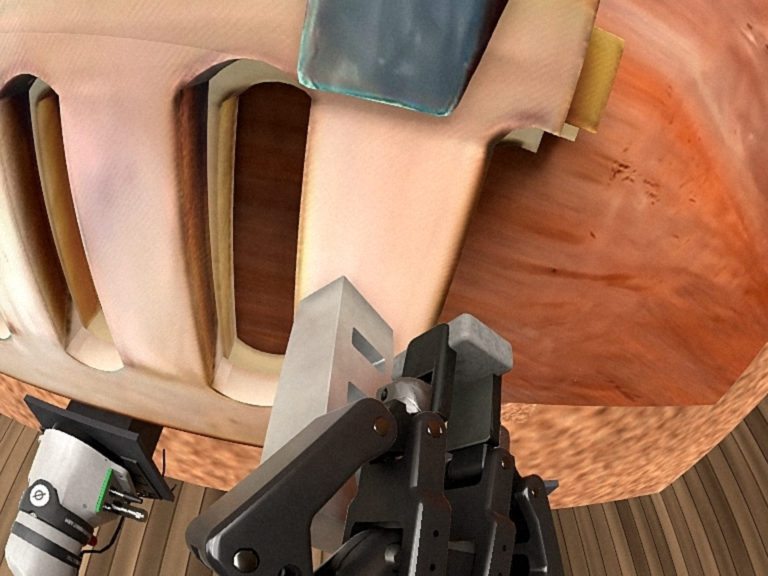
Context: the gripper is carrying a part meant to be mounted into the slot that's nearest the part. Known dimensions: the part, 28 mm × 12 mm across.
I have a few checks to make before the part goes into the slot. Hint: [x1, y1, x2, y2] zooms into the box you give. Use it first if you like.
[300, 300, 540, 540]
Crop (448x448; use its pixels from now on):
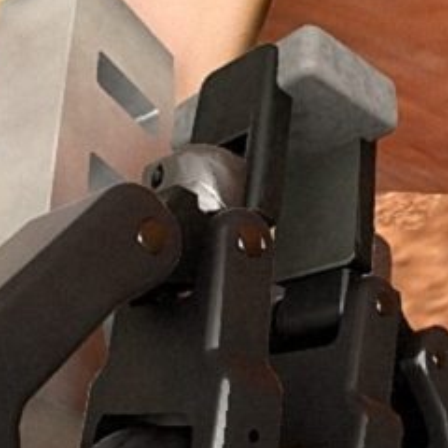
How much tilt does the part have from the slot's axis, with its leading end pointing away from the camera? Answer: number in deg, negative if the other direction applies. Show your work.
If it were straight, the part would be seen about 69° from end-on
It's seen about 49° from end-on
Its back end leans 69 - 49 = 20° towards the camera, so its leading end points away from the camera
Answer: 20
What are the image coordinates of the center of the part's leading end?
x=214, y=153
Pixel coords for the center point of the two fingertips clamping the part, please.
x=289, y=94
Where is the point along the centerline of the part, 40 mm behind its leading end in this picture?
x=351, y=79
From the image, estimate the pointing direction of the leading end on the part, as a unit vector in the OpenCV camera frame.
[-0.61, 0.50, 0.61]
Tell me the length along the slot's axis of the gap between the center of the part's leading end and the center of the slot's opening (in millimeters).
25.8 mm
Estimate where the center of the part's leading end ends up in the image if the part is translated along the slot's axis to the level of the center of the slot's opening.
x=121, y=192
